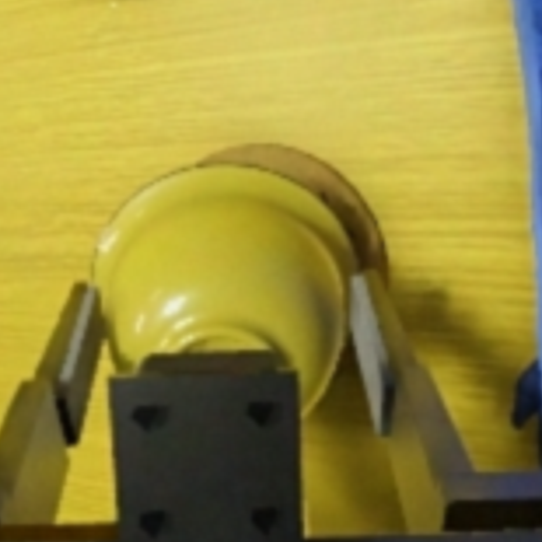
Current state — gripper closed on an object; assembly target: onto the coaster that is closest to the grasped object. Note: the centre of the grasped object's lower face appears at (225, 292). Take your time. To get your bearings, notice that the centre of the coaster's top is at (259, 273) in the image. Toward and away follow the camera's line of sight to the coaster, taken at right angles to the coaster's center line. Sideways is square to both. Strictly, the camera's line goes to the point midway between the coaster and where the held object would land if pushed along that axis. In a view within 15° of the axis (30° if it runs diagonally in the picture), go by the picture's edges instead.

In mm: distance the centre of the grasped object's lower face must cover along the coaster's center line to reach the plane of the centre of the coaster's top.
Hard to tell from this far: probably 9 to 36 mm. A closer look would settle it.

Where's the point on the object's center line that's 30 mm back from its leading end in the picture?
(224, 336)

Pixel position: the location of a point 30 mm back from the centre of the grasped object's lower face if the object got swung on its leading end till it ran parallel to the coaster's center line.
(182, 318)

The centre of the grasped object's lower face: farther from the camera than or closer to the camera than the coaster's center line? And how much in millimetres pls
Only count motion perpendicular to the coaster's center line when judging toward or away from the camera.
farther, 0.9 mm

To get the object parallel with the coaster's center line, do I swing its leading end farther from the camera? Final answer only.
no

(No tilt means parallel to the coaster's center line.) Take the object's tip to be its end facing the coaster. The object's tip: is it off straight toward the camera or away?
Away, by 16°.

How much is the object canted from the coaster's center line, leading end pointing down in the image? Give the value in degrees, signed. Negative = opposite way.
-22

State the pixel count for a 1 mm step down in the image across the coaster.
2.7
